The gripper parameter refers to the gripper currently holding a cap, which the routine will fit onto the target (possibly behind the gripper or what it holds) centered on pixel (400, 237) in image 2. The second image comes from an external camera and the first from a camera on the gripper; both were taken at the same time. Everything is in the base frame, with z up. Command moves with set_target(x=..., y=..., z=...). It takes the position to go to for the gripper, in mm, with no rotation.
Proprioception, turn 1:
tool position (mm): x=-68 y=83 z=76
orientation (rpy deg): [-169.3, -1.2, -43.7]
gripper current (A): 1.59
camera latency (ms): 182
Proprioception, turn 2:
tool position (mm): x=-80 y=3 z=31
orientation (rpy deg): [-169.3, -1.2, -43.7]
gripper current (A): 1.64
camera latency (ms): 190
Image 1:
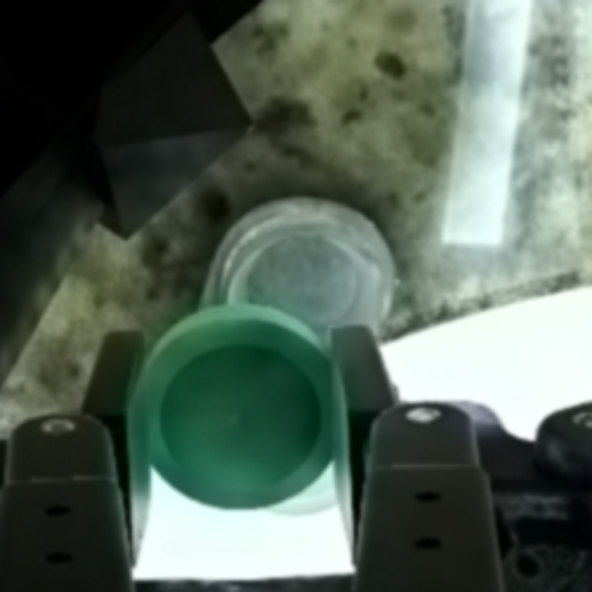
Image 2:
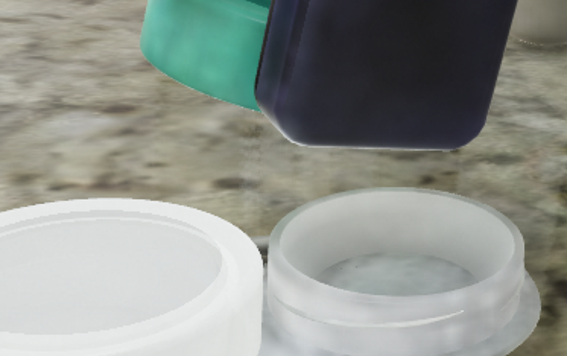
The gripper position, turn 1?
x=-68 y=83 z=76

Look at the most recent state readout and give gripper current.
1.64 A

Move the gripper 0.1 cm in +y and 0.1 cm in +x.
set_target(x=-79, y=4, z=31)

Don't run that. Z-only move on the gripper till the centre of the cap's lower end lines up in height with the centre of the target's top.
set_target(x=-80, y=3, z=15)
